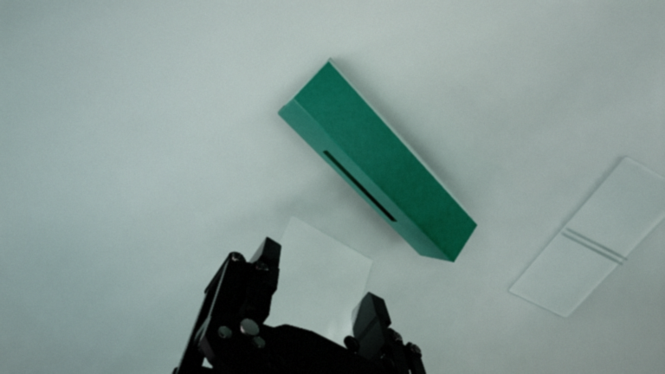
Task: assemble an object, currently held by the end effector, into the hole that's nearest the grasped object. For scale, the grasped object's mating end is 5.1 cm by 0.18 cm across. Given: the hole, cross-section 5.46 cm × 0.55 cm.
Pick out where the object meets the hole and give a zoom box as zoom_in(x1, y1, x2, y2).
zoom_in(190, 84, 480, 374)
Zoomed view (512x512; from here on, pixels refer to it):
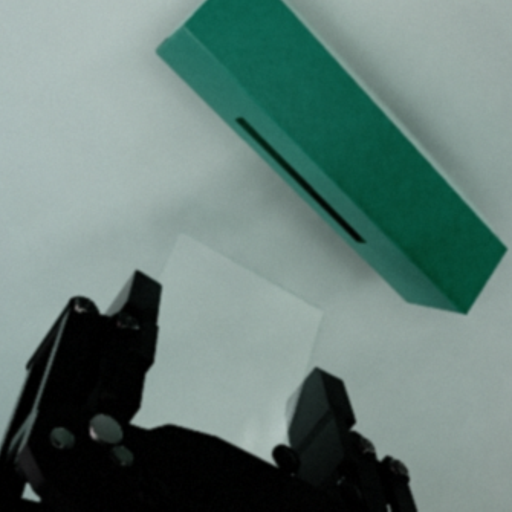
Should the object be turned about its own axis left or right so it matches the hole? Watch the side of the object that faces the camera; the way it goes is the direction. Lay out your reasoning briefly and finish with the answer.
Across its leading end, its midline runs from [180, 228] to [325, 311]
Matched to the hole, that would run from [184, 226] to [319, 312]
So it's rolled about 7° left
So: right
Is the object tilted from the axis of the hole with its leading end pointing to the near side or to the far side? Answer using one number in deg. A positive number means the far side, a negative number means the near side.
13
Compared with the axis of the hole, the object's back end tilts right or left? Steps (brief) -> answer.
Leading end at [255, 271]
30 mm back along its center line: [218, 368]
If it were straight, that would be at [190, 355]
The difference has a component of 29.1 px right
At about 3.69 px/mm, that's 29.1 / 3.69 = 7.9 mm
Its back end leans asin(7.9 / 30) = 15° that way, so its leading end points left
So: right
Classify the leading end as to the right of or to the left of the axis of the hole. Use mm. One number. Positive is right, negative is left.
5.0
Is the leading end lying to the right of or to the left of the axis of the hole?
right
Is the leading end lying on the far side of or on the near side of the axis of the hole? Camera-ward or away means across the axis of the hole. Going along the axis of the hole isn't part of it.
far side
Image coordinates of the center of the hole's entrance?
[302, 182]
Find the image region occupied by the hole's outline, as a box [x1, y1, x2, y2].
[234, 116, 367, 243]
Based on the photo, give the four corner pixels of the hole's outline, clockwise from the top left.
[234, 119], [241, 116], [367, 243], [357, 242]
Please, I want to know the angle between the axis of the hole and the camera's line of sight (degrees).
70°
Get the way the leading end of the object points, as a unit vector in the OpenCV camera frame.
[0.33, -0.79, 0.51]
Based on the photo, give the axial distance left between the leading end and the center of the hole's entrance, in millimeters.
28.0 mm
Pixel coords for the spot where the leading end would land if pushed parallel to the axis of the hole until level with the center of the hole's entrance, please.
[310, 199]
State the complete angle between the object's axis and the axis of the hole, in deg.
20°
